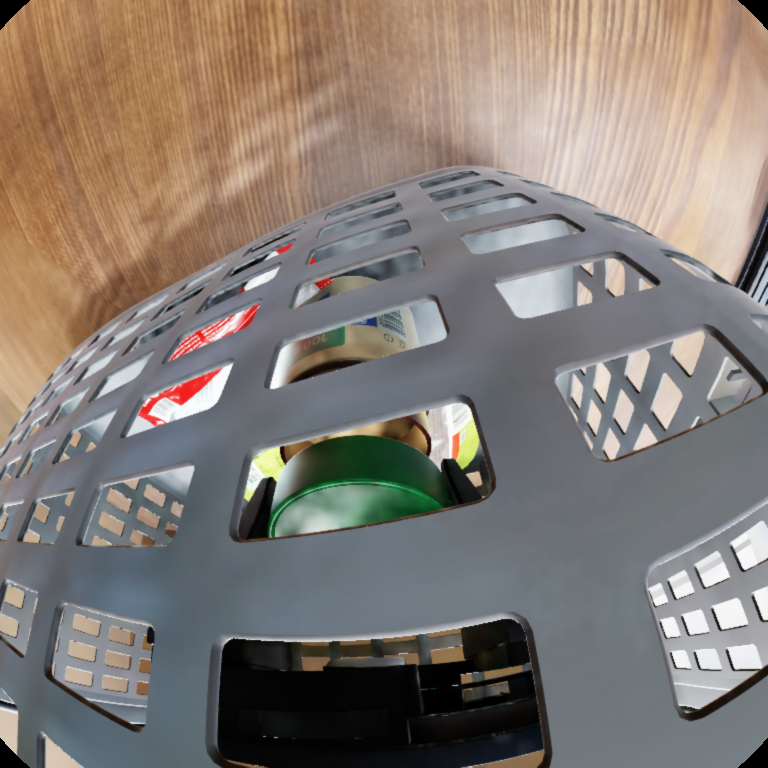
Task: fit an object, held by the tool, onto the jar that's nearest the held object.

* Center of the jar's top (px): [356, 455]
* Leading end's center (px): [361, 503]
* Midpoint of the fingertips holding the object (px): [360, 477]
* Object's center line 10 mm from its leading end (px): [361, 522]
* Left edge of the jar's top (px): [280, 457]
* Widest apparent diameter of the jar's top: 152 px
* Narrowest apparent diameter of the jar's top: 83 px
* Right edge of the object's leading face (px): [446, 499]
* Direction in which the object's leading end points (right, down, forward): [-0.04, -0.47, 0.88]
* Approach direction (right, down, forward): [-0.08, -0.72, 0.69]
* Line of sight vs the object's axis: 47 deg
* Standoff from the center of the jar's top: 16.1 mm
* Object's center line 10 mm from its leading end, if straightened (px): [362, 526]
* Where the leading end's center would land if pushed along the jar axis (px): [359, 467]
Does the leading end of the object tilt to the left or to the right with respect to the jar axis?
Right
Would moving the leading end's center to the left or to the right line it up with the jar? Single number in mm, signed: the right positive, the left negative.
-1.2
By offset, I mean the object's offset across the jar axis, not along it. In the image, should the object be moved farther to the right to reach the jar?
No
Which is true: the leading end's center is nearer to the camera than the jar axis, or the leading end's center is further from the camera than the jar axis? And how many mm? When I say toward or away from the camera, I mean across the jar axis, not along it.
8.9 mm further
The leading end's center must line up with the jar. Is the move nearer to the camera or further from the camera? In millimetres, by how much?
8.9 mm nearer
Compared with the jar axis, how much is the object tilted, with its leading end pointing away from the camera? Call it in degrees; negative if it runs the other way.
18
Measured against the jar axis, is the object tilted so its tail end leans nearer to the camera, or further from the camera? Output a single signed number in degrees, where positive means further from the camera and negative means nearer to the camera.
-18
